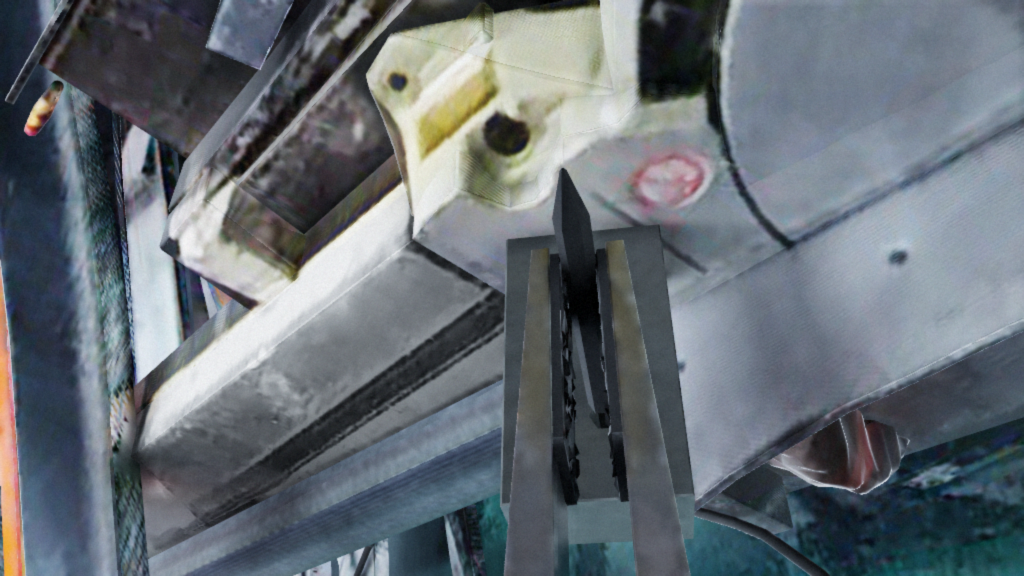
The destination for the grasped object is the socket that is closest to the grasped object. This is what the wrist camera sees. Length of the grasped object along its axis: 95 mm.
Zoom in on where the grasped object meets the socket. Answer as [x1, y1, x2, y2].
[500, 310, 670, 480]
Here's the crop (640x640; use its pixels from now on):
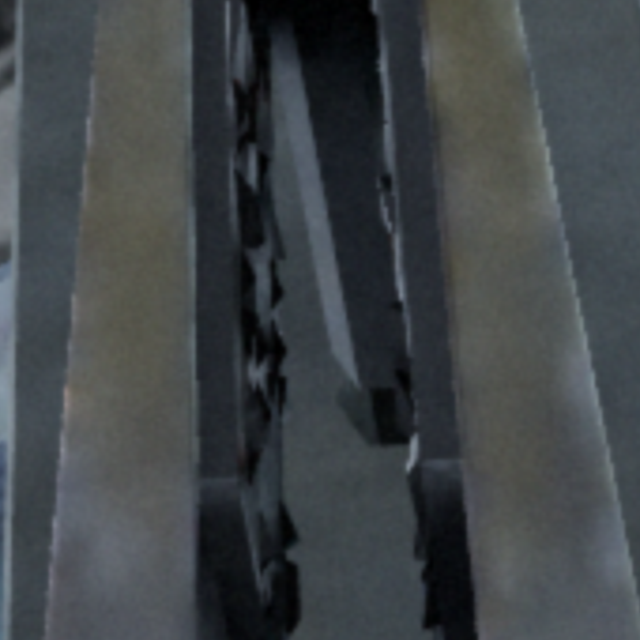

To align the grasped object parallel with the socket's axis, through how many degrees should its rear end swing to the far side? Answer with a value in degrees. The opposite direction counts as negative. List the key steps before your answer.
If it were straight, the grasped object would be seen about 29° from end-on
It's seen about 28° from end-on
Its rear end leans 29 - 28 = 1° to the near side, so its leading end points to the far side
Answer: +1

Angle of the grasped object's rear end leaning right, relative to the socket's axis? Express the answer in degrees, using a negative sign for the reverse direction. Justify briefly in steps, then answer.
Leading end at (383, 350)
30 mm back along its center line: (348, 142)
If it were straight, that would be at (350, 135)
The difference has a component of 2.4 px left
At about 14.72 px/mm, that's 2.4 / 14.72 = 0.2 mm
Its rear end leans asin(0.2 / 30) = 0° that way
Answer: 0

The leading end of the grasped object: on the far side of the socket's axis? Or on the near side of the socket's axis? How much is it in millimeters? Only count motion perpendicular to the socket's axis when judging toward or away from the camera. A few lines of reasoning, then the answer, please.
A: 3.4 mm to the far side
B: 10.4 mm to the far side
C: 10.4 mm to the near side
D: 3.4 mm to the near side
Leading end at (383, 350), socket at (397, 394)
Gap along the axis ≈ 13.3 mm
Pushed straight in, it lands at (396, 432)
Its miss has a component of 37.8 px to the near side
Scale that way ≈ 11.24 px/mm
Offset = 37.8 / 11.24 = 3.4 mm
Answer: D
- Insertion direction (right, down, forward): [0.16, 0.60, 0.78]
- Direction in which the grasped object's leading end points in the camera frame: [0.17, 0.58, 0.79]
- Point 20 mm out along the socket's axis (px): (378, 266)
